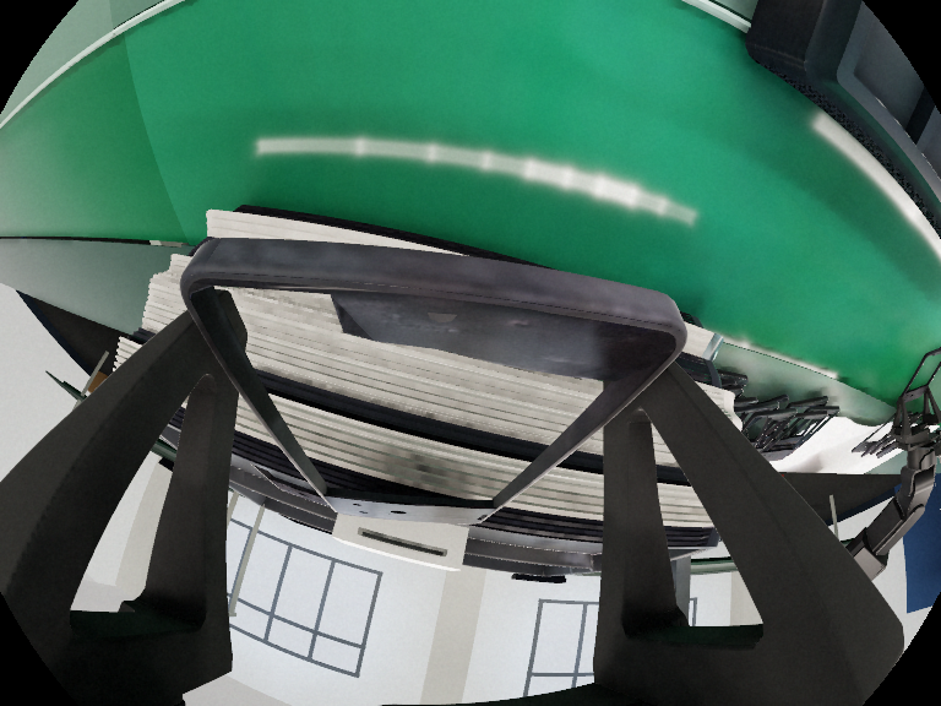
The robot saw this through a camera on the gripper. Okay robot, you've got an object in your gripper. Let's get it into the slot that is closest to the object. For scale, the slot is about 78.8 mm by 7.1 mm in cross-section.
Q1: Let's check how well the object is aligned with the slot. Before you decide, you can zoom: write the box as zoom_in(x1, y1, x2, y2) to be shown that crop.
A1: zoom_in(100, 130, 580, 610)
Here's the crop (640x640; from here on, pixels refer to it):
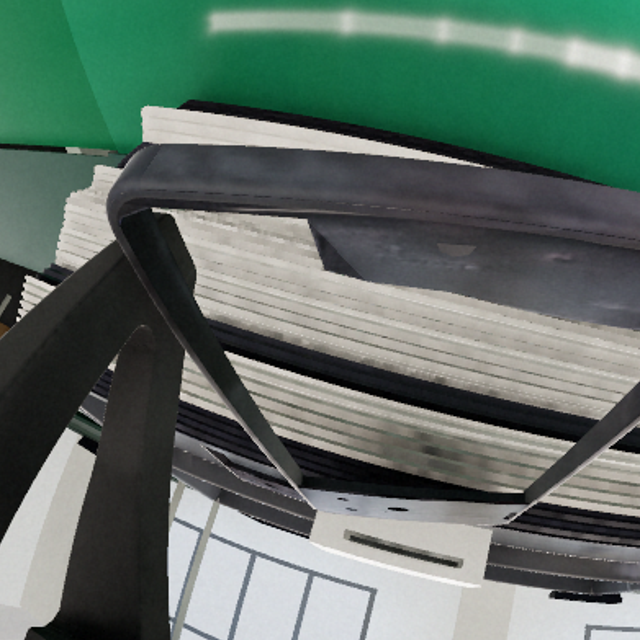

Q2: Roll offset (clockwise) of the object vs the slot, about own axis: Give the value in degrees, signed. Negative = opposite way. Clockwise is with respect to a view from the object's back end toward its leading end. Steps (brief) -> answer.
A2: Across its leading end, its midline runs from [324, 505] to [497, 518]
Matched to the slot, that would run from [327, 490] to [495, 533]
So it's rolled about 11° anticlockwise
=> -11

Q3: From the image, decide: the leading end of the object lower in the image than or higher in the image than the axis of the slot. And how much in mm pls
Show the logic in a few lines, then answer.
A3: Leading end at [410, 514], slot at [403, 550]
Gap along the axis ≈ 124.6 mm
Pushed straight in, it lands at [407, 544]
Its miss has a component of 6.2 px toward the top of the picture
Scale that way ≈ 1.49 px/mm
Offset = 6.2 / 1.49 = 4.2 mm
=> higher, 4.2 mm

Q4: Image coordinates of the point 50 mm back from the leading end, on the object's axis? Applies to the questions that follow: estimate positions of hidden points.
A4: [414, 488]

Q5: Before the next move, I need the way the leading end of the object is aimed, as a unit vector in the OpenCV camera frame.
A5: [-0.18, 0.57, 0.80]
